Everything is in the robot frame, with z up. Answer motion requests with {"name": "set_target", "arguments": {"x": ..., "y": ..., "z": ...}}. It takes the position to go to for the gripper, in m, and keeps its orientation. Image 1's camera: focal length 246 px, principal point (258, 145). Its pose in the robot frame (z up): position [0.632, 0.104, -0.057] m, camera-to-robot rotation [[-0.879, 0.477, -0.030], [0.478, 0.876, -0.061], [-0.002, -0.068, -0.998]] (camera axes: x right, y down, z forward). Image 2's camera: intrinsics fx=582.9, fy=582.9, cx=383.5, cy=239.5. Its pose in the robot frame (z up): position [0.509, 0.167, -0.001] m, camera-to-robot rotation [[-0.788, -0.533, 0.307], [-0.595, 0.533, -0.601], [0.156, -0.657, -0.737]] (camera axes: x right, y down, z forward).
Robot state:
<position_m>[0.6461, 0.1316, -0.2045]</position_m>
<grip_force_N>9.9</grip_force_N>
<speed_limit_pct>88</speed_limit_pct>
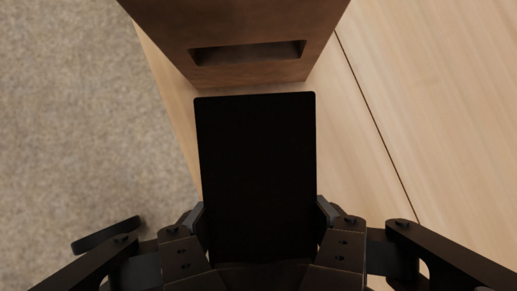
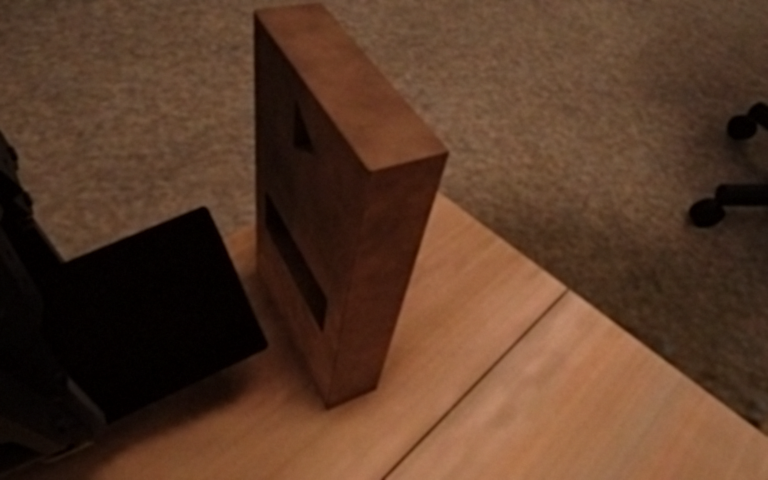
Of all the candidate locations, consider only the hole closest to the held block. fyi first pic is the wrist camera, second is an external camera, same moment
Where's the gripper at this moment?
[0.6461, 0.1316, -0.2045]
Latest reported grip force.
9.9 N
